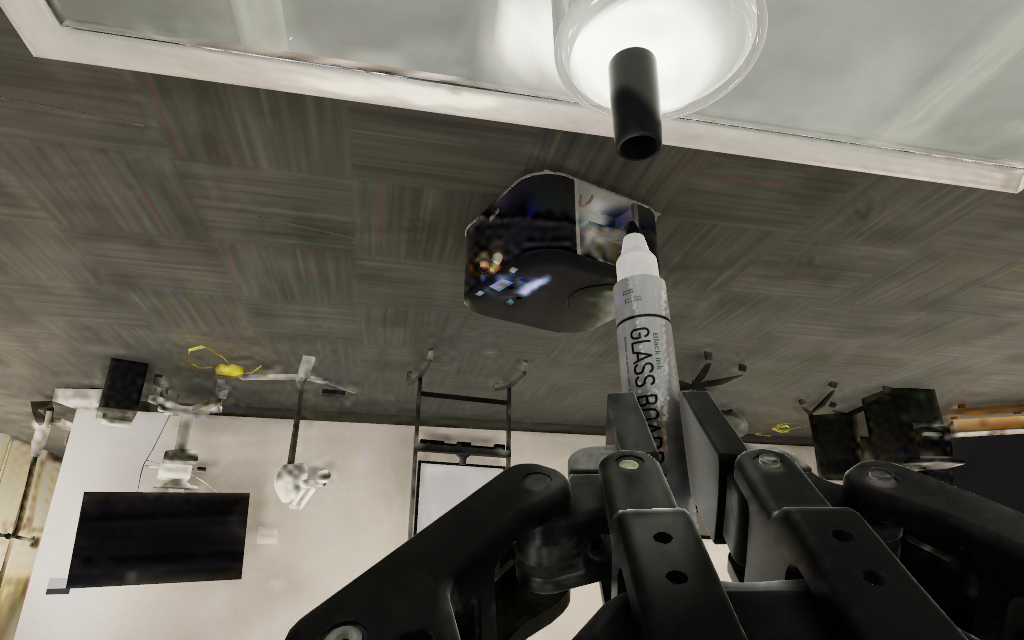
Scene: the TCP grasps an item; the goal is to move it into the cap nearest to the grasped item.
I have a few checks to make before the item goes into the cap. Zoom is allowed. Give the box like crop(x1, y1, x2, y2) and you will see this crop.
crop(500, 80, 770, 350)
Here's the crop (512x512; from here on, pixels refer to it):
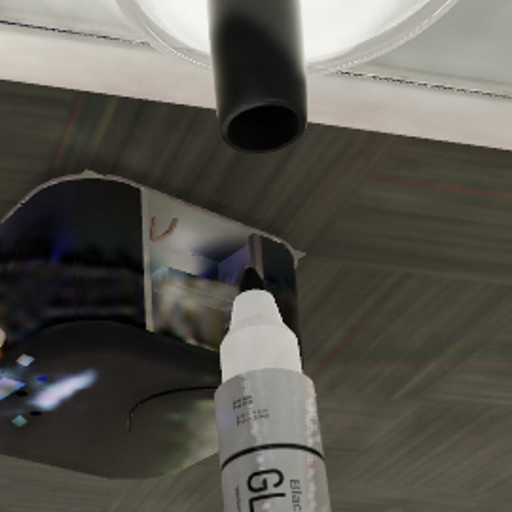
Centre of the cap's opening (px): [263, 128]
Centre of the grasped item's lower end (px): [249, 269]
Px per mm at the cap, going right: 5.6
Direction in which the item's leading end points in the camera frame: [-0.01, -0.89, 0.46]
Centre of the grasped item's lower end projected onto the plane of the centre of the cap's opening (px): [237, 101]
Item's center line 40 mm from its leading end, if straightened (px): [266, 492]
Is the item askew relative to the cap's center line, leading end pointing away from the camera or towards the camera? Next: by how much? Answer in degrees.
Away, 4.9°
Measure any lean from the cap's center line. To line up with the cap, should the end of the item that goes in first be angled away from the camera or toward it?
toward
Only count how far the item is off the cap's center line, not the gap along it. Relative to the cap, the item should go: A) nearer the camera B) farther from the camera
B
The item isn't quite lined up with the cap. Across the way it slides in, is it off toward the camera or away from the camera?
toward
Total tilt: 5.3°
